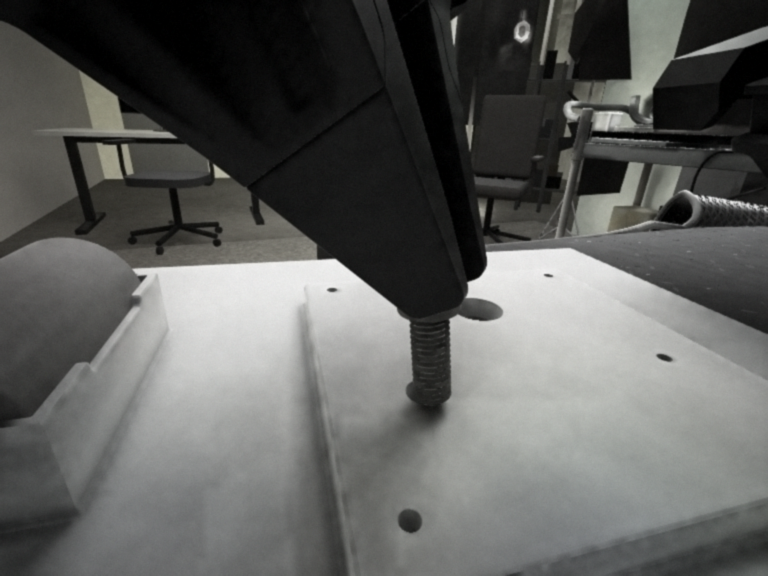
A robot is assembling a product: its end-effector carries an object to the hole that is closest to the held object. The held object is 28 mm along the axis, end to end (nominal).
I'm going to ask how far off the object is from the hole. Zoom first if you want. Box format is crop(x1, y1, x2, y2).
crop(320, 270, 520, 470)
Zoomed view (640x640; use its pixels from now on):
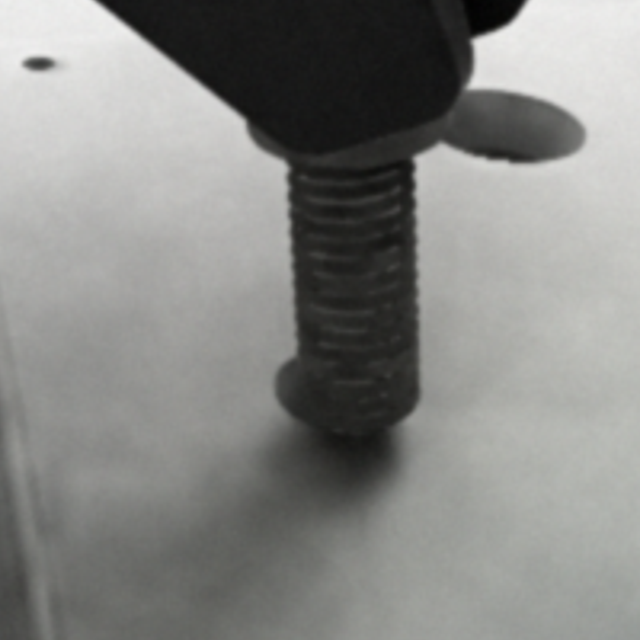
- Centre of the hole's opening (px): [337, 388]
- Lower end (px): [359, 400]
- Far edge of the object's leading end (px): [363, 365]
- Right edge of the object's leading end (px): [420, 402]
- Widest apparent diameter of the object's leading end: 121 px
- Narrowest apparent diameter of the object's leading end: 73 px
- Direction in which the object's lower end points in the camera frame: [0.08, 0.94, 0.34]
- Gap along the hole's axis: 2.0 mm
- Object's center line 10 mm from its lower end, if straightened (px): [373, 275]
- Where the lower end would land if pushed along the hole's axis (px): [357, 423]
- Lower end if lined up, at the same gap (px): [339, 365]

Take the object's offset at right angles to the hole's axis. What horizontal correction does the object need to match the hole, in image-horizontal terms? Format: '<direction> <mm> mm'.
left 1.7 mm

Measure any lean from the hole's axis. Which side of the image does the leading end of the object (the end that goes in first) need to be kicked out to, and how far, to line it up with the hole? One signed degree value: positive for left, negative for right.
7°

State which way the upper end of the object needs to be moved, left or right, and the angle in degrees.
Right, 7 degrees

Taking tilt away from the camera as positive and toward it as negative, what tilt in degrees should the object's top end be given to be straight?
-2°

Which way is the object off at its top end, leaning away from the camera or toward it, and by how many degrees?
Away from the camera, 2°

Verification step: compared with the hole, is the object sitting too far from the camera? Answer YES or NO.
NO

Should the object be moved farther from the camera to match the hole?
Yes
